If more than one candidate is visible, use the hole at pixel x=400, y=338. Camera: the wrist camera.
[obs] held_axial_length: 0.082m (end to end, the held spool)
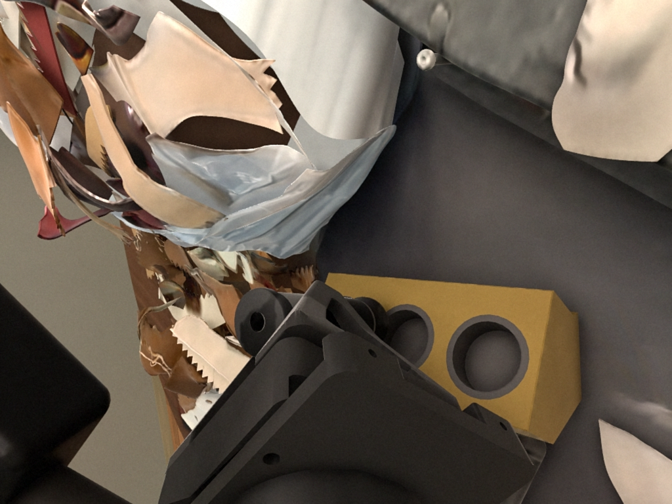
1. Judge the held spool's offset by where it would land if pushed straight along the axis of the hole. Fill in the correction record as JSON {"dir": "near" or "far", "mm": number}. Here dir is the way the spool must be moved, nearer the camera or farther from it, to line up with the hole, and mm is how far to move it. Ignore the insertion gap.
{"dir": "near", "mm": 19}
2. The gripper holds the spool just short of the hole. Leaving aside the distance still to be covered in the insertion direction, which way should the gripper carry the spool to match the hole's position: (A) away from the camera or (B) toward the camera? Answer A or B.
B
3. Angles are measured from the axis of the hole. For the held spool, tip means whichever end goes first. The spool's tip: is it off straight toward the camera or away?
Away, by 12°.
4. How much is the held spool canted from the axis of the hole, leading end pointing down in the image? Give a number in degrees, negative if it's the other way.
-14
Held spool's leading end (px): (366, 324)
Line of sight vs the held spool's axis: 32 degrees
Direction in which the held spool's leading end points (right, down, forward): [0.58, 0.14, 0.80]
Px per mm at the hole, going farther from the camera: 1.6
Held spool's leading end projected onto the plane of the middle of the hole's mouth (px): (373, 328)
